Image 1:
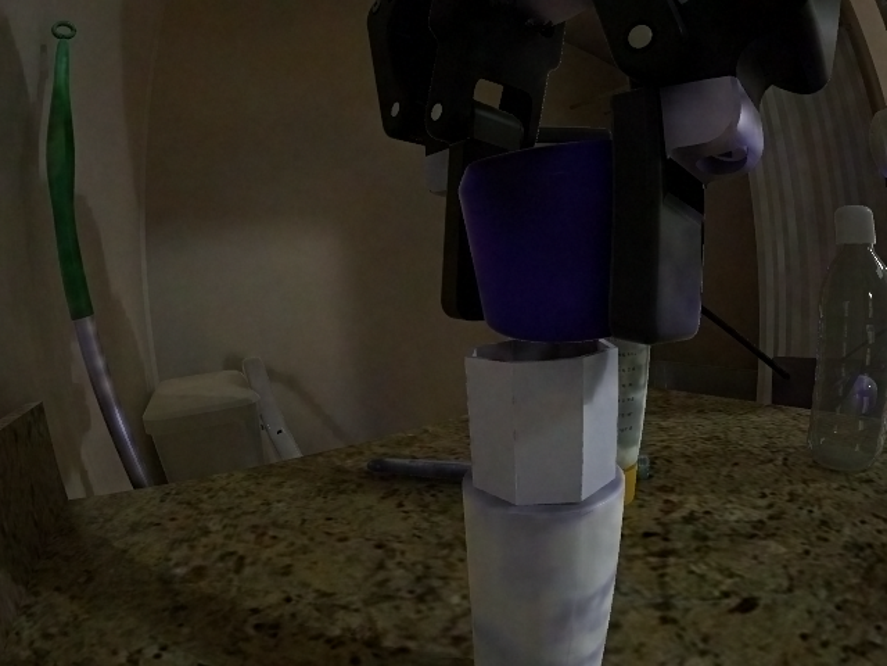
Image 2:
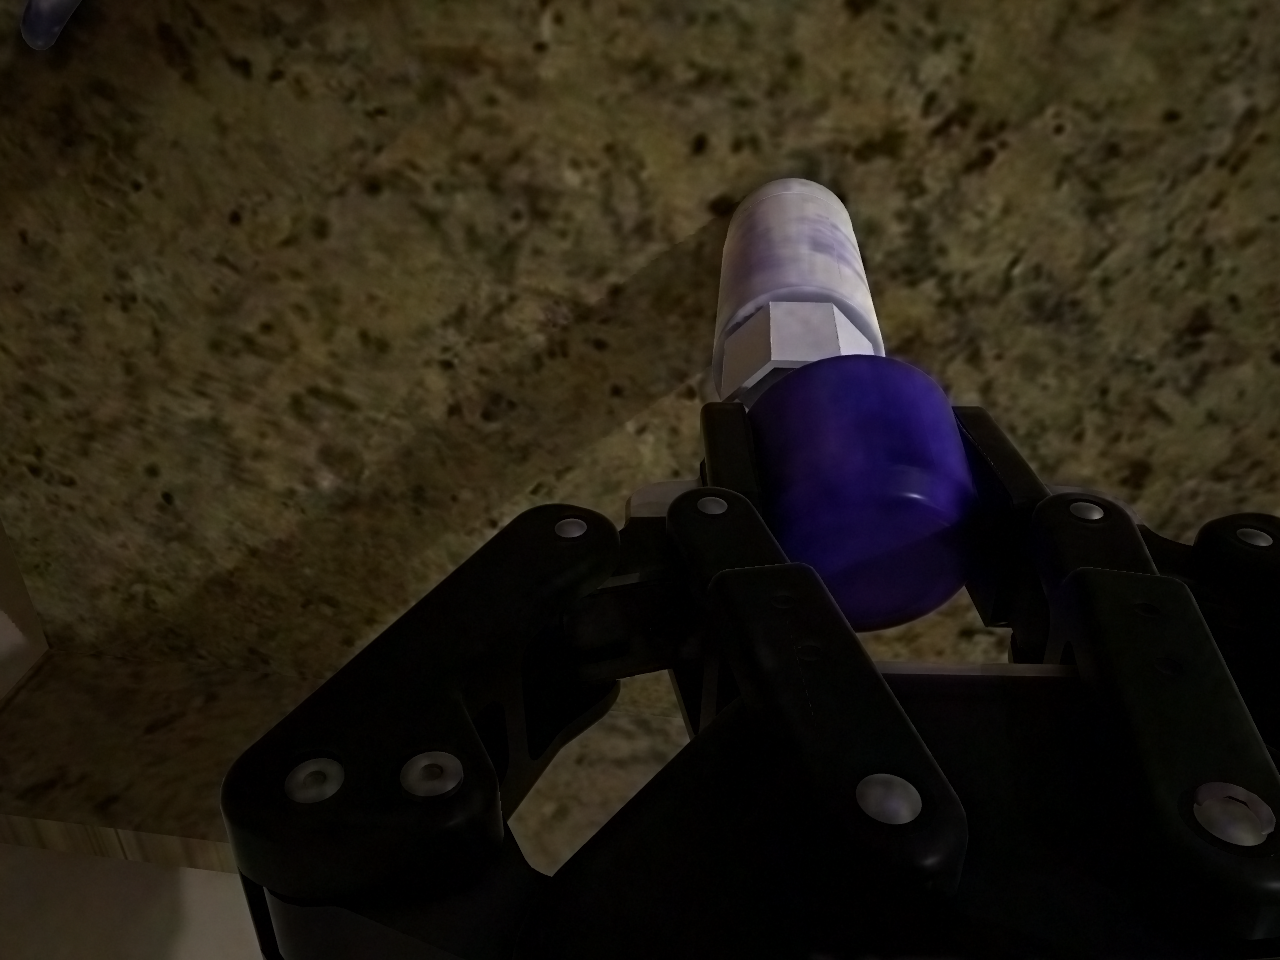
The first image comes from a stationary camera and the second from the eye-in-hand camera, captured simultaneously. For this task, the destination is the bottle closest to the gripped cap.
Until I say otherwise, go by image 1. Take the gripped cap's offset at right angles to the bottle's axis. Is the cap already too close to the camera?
Yes
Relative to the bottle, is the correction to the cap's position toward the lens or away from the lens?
Away from the lens
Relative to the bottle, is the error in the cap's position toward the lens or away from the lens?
Toward the lens
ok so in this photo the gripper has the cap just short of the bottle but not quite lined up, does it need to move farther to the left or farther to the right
farther to the left
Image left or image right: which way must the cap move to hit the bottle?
Image left
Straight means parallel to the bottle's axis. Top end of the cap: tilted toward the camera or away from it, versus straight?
Toward
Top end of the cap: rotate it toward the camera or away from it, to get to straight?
Away
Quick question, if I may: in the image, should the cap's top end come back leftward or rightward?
It should come back 4° rightward.
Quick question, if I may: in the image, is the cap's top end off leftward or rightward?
It is off 4° leftward.
